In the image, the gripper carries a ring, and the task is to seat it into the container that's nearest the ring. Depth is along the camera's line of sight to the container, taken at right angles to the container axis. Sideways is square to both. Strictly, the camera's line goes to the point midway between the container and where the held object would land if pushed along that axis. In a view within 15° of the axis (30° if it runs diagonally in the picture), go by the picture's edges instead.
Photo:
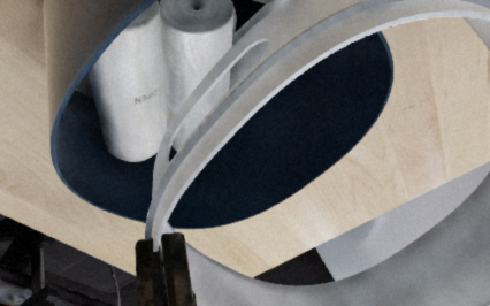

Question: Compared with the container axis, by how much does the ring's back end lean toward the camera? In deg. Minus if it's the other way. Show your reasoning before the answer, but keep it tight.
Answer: If it were straight, the ring would be seen about 59° from end-on
It's seen about 42° from end-on
Its back end leans 59 - 42 = 17° toward the camera, so its leading end points away from the camera
Answer: 17

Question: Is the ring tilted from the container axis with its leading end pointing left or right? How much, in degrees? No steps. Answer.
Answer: right, 1 degree
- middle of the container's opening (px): (228, 132)
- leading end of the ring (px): (332, 168)

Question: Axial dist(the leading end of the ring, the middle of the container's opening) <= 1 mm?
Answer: no
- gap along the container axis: 30.6 mm
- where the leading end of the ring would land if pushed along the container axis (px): (300, 113)
